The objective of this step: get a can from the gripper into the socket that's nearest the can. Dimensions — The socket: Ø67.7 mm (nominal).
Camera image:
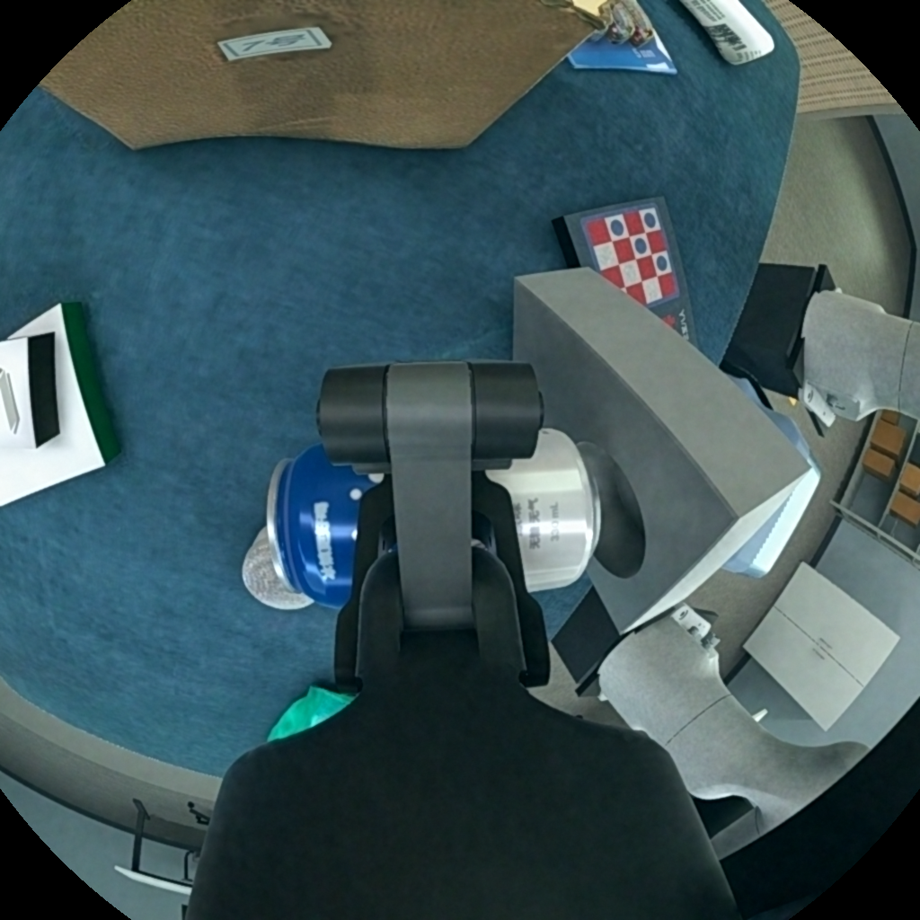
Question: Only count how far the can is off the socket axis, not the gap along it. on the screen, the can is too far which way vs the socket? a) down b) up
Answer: b

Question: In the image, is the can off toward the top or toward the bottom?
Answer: Top

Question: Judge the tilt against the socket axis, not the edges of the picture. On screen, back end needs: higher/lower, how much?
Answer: Lower, 13.6°

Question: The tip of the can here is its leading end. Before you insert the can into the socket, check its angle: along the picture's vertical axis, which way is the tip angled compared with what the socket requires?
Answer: Down

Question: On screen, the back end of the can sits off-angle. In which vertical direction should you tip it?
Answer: Down

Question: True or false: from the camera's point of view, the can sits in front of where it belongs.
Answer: True

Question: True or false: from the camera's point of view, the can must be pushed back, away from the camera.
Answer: True

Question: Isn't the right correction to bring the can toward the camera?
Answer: No
